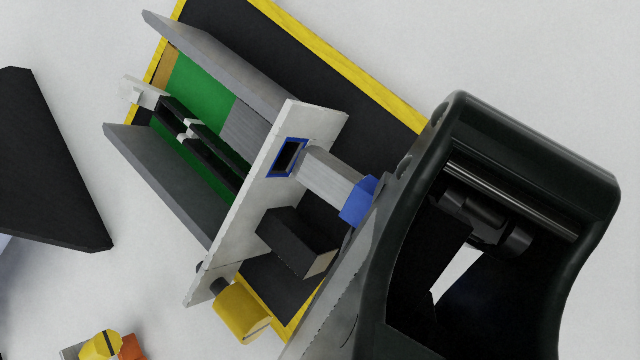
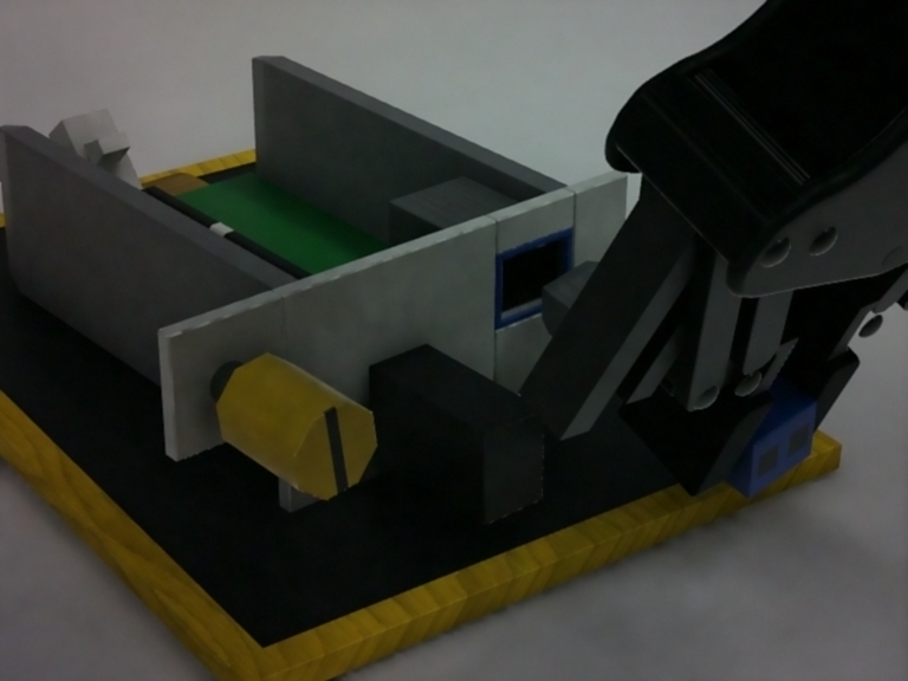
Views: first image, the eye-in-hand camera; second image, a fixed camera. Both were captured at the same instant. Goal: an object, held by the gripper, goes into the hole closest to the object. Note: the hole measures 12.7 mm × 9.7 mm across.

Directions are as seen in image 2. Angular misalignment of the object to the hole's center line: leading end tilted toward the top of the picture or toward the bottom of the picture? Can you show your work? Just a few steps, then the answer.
Leading end at [563, 289]
30 mm back along its center line: [693, 384]
If it were straight, that would be at [696, 355]
The difference has a component of 27.4 px toward the bottom of the picture
At about 6.45 px/mm, that's 27.4 / 6.45 = 4.2 mm
Its back end leans asin(4.2 / 30) = 8° that way, so its leading end points toward the top of the picture
So: Up
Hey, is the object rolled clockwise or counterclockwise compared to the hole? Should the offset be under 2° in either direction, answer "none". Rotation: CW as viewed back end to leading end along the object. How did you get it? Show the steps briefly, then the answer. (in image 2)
Across its leading end, its midline runs from [538, 304] to [588, 274]
Matched to the hole, that would run from [539, 299] to [587, 279]
So it's rolled about 12° counterclockwise
So: Counterclockwise
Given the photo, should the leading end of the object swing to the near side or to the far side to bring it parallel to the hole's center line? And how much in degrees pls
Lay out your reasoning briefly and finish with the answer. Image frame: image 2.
Leading end at [563, 289]
30 mm back along its center line: [693, 384]
If it were straight, that would be at [696, 355]
The difference has a component of 14.0 px to the far side
At about 3.84 px/mm, that's 14.0 / 3.84 = 3.6 mm
Its back end leans asin(3.6 / 30) = 7° that way, so its leading end points to the near side
So: 7° to the far side
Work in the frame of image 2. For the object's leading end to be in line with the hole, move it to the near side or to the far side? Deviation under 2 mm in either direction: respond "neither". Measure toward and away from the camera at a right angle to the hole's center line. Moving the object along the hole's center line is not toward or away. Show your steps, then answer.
Image 2: leading end at [563, 289], hole at [534, 278]
Image 1: leading end at [300, 158], hole at [287, 158]
Let g be the gap along the axis, d the offset away from image 2's camera, and s the offset downward in image 2
s ≈ -0.6 mm
In image 2 it looks 5.0 mm out along the axis: 0.75 g + 0.66 d = 5.0
In image 1 it looks -3.1 mm across the axis (down is positive): -0.97 d + 0.24 s = -3.1
Solving: g = 4.0 mm, d = 3.0 mm
So: Near side
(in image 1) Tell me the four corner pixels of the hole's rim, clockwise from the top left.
[287, 141], [304, 143], [288, 173], [270, 174]
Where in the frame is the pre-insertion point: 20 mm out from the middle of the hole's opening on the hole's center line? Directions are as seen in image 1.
[326, 191]
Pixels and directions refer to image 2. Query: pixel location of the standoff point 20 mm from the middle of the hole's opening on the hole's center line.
[619, 321]
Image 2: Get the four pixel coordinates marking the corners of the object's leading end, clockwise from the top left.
[538, 286], [588, 255], [588, 292], [538, 322]
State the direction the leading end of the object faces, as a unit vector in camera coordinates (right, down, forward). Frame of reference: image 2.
[-0.65, -0.51, 0.57]
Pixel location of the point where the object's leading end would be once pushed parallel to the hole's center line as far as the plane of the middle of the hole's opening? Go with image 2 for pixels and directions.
[547, 280]
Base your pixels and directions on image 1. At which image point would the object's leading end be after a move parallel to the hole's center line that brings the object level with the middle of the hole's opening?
[293, 152]
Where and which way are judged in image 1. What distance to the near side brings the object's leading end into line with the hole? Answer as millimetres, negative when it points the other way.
0.2
